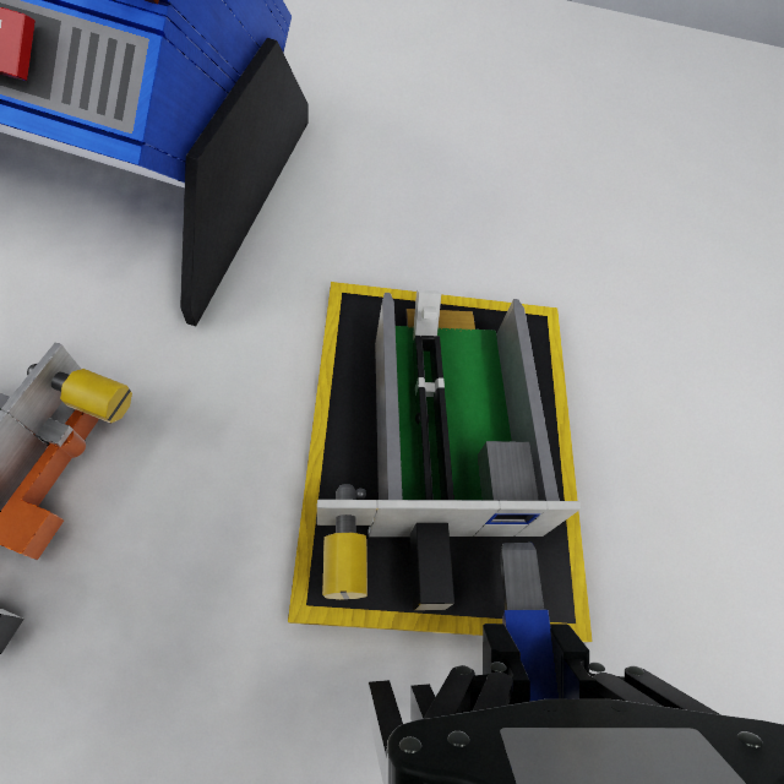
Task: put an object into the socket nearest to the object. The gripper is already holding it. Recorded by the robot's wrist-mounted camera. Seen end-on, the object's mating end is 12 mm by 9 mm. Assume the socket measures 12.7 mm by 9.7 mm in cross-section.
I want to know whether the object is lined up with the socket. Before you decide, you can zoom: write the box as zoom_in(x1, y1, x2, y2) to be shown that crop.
zoom_in(430, 430, 670, 670)
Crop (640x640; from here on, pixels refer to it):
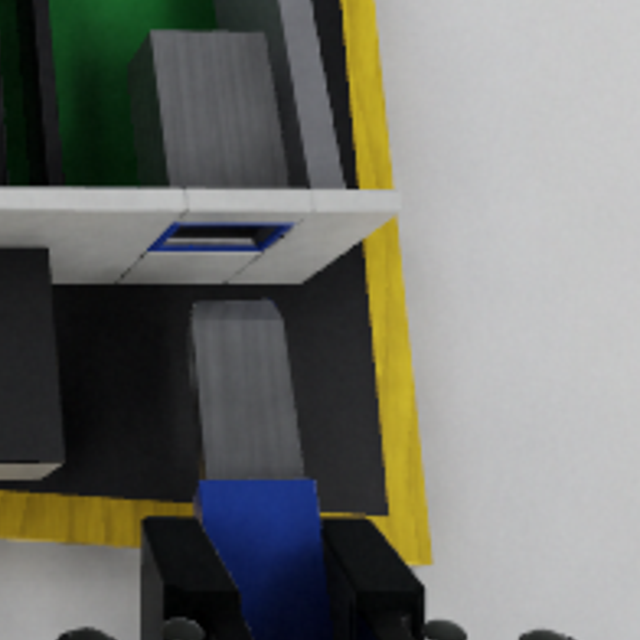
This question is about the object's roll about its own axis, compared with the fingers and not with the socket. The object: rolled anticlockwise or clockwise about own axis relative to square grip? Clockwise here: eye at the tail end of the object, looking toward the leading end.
anticlockwise
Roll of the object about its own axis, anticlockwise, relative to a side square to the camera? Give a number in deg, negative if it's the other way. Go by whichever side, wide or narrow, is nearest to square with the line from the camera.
-6.5
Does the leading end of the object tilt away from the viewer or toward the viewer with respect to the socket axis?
away
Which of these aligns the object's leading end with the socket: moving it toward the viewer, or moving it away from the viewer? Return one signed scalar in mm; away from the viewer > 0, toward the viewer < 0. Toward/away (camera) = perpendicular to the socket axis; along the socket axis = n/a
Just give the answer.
-0.4
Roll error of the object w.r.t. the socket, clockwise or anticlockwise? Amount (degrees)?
anticlockwise, 12.8°
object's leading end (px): (231, 308)
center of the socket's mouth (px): (220, 238)
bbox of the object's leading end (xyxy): [187, 297, 276, 318]
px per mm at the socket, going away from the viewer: 2.0
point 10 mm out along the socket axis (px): (230, 312)
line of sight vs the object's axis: 72.2°
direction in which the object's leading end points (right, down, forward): [0.01, -0.83, 0.55]
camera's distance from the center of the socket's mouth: 21.2 cm
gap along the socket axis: 9.4 mm
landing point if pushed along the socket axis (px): (221, 239)
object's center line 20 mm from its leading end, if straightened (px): (253, 466)
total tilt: 5.4°
